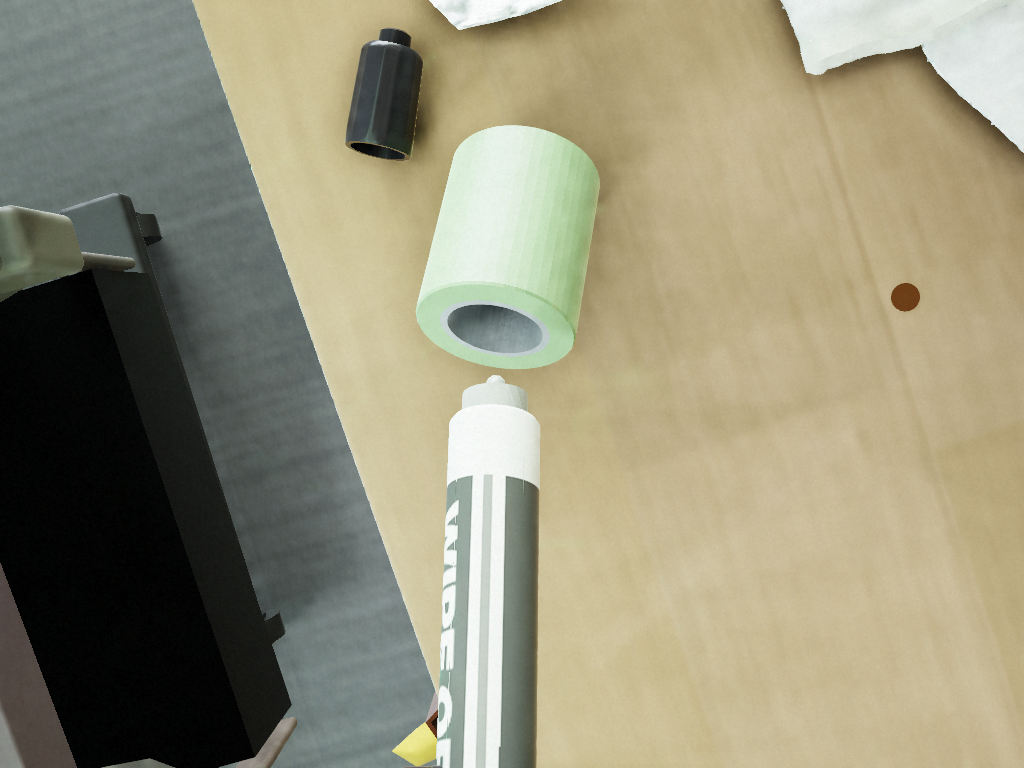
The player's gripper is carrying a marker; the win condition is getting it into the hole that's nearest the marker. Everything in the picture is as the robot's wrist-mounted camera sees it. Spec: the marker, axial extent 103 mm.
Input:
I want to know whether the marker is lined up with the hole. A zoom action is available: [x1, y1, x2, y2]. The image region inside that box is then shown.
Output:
[200, 168, 800, 768]
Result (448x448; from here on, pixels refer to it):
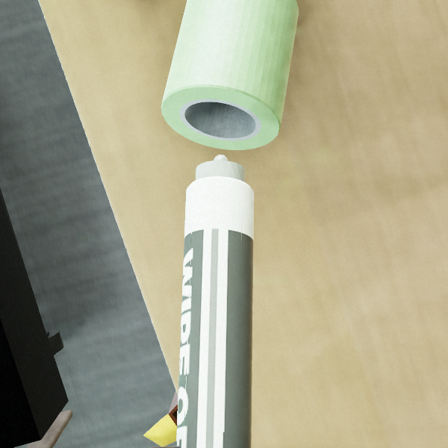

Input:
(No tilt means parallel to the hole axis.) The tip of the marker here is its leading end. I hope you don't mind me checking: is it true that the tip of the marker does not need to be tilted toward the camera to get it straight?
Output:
Yes

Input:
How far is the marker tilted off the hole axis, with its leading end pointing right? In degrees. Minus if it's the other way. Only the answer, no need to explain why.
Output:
-9

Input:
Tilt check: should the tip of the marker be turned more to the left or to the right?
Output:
right

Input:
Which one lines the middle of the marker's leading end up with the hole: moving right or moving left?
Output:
Left

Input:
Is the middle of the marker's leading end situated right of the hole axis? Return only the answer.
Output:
Yes

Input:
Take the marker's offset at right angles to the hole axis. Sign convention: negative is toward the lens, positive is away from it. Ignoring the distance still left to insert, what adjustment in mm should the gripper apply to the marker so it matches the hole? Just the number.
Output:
5.8

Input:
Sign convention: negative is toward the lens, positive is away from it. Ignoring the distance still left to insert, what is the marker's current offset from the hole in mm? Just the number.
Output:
-5.8
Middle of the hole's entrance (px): (220,120)
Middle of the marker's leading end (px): (220,155)
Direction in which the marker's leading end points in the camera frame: [0.02, -0.92, 0.40]
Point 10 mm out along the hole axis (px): (213,151)
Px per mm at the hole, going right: 3.5
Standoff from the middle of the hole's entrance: 13.8 mm
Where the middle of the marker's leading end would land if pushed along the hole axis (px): (229,111)
